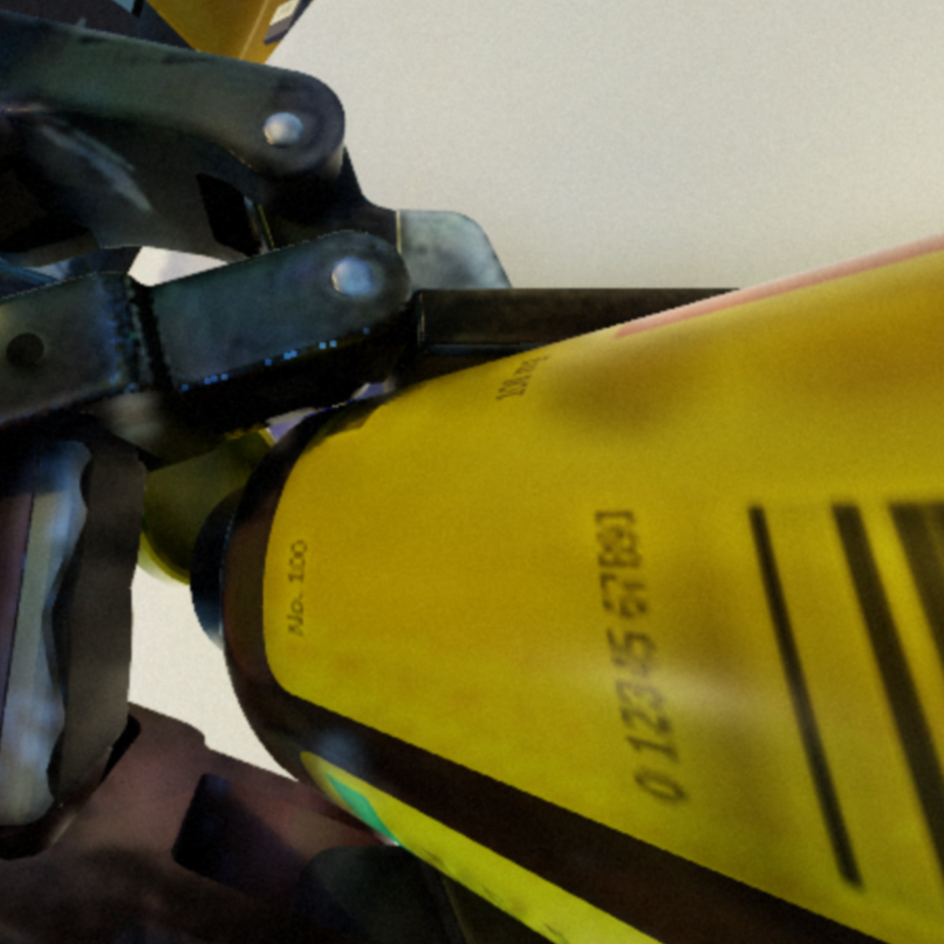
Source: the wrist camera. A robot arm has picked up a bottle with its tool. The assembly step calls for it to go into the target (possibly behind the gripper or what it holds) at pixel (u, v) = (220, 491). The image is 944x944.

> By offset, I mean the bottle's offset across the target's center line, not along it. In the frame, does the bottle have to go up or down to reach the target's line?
It has to go up in the frame.
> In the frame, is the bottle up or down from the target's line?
It's down from the line in the frame.
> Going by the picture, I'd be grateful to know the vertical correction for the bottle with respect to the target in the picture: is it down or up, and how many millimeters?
Up, 15 mm
